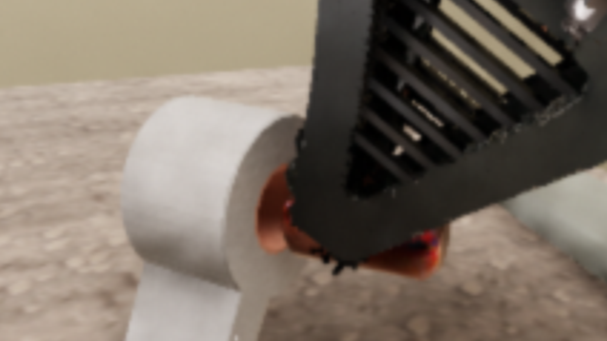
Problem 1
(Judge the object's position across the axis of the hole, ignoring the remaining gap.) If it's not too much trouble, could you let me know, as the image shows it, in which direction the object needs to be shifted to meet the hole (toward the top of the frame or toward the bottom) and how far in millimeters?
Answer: Toward the top of the frame, 1 mm

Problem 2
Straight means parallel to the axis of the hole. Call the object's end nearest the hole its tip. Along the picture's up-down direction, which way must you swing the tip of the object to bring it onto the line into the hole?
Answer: Upward

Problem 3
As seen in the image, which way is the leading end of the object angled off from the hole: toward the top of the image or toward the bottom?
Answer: bottom

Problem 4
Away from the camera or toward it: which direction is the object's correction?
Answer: Toward the camera.

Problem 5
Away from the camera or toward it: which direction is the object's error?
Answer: Away from the camera.

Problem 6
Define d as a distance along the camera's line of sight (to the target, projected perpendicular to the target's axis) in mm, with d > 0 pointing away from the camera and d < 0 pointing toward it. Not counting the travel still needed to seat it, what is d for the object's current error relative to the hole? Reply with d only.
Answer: 4

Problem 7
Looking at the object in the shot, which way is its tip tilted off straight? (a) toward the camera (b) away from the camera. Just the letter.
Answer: a

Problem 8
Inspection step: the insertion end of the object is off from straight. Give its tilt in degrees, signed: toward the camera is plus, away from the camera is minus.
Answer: 8°

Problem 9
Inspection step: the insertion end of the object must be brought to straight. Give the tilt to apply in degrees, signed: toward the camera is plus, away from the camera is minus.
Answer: -8°
